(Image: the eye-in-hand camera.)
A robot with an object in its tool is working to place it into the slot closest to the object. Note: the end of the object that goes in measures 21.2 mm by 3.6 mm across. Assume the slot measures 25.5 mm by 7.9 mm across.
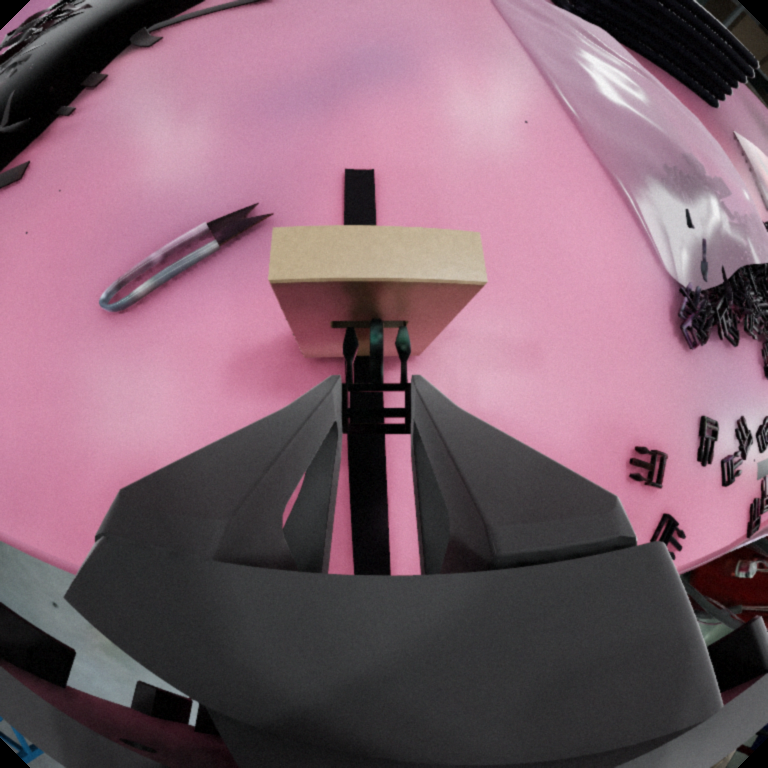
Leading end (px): (376, 319)
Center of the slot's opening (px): (369, 324)
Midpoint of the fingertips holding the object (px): (376, 392)
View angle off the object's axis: 75°
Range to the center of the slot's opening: 11.9 cm
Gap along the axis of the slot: 0.2 mm
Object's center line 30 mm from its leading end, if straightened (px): (380, 415)
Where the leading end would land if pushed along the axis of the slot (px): (376, 319)
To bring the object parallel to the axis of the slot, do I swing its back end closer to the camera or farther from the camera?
Closer
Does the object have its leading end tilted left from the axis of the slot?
No
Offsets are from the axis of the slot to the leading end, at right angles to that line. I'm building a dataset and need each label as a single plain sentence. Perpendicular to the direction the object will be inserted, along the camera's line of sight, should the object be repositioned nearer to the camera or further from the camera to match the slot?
It should be repositioned further from the camera.
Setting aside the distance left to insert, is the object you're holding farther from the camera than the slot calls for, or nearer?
Nearer
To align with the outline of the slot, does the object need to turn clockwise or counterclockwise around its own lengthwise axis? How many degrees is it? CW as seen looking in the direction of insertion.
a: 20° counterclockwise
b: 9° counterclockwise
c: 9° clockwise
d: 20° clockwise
c
